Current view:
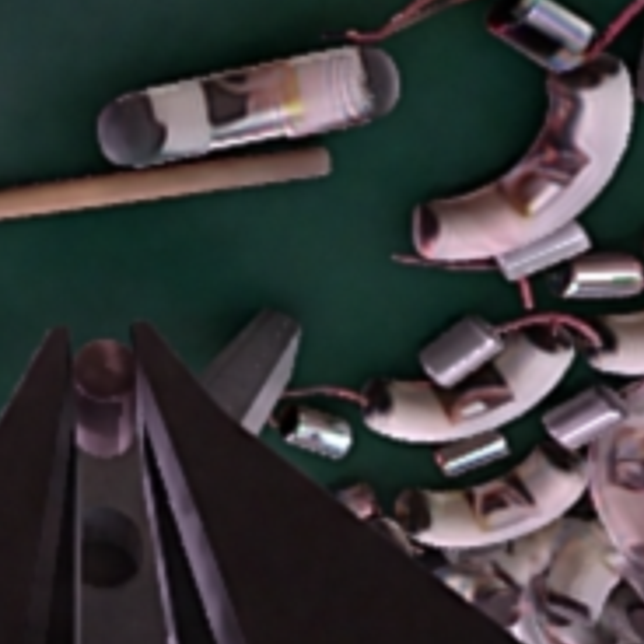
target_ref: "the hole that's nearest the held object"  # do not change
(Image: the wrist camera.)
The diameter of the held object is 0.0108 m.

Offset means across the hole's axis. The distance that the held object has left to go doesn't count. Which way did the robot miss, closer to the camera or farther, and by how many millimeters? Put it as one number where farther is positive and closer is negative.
+5.1 mm
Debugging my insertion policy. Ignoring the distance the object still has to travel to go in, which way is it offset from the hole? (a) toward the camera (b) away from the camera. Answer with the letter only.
b
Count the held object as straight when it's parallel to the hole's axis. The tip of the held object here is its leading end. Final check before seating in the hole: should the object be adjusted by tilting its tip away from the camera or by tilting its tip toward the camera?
It should be adjusted by tilting its tip 10.2° toward the camera.
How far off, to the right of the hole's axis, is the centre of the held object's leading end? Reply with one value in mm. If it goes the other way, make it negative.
-0.6
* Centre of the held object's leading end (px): (103, 427)
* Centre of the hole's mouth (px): (102, 545)
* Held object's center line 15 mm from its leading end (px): (105, 379)
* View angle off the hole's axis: 31.1°
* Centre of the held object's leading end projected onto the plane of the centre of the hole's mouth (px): (100, 519)
